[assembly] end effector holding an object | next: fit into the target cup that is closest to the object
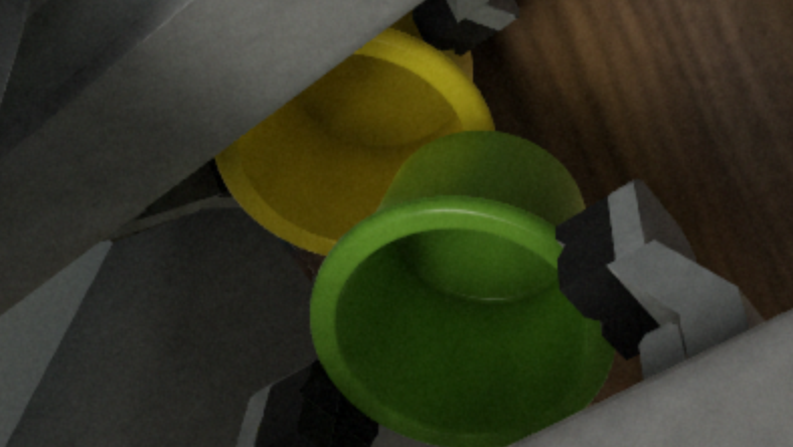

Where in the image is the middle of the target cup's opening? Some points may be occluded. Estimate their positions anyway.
(354, 156)
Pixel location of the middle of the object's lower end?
(486, 219)
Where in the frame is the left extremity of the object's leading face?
(386, 200)
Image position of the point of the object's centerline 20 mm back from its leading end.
(473, 277)
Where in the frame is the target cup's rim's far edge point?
(345, 243)
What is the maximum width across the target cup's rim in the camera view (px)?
234
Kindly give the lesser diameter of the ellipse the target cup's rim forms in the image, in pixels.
187
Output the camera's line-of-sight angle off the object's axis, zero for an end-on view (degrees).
32
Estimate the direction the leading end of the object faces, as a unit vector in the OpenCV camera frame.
[0.07, -0.47, 0.88]
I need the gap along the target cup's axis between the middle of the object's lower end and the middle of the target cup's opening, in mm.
4.3
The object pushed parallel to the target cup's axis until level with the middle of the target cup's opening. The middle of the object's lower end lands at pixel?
(486, 205)
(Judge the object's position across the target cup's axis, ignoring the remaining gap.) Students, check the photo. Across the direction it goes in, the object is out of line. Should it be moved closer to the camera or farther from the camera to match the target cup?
Closer
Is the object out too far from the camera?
Yes
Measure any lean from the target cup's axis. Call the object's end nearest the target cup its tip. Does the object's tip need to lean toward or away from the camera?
It needs to lean toward the camera.
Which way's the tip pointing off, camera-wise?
Away from the camera.
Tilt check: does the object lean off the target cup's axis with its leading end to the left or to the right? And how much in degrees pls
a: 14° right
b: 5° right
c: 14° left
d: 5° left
b
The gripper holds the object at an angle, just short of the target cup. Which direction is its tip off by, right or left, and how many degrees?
Right, 5 degrees
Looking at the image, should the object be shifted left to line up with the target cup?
Yes
